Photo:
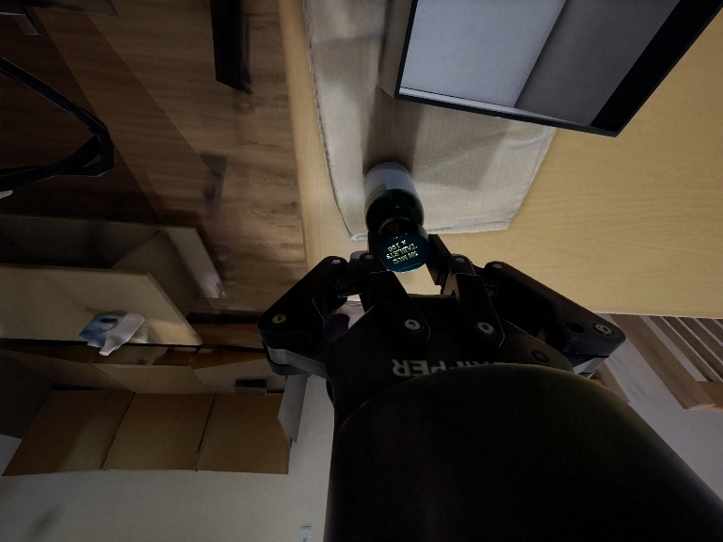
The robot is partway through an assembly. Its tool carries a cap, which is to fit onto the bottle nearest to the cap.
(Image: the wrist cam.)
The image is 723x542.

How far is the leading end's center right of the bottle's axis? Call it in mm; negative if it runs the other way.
2
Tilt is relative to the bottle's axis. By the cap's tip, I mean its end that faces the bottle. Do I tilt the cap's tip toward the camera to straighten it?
No.
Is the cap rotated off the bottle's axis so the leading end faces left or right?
right
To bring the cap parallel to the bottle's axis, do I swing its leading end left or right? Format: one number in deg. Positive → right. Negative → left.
-3
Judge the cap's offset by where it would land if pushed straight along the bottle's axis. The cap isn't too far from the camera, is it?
Yes, it is.
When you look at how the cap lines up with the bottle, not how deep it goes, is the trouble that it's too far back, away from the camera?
Yes
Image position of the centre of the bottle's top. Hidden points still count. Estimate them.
(398, 237)
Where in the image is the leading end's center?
(401, 242)
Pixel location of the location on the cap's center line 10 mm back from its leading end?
(402, 251)
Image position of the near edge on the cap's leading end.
(396, 221)
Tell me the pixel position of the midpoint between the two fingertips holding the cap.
(400, 244)
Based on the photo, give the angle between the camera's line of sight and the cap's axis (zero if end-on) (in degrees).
42
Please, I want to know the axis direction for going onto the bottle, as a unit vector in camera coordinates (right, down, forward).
[-0.01, -0.68, 0.73]
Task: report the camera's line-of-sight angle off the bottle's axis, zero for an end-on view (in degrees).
35
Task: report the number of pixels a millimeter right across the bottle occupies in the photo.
1.3
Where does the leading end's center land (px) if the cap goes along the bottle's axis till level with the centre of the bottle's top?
(400, 240)
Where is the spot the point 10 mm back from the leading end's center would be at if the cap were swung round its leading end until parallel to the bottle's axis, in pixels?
(403, 250)
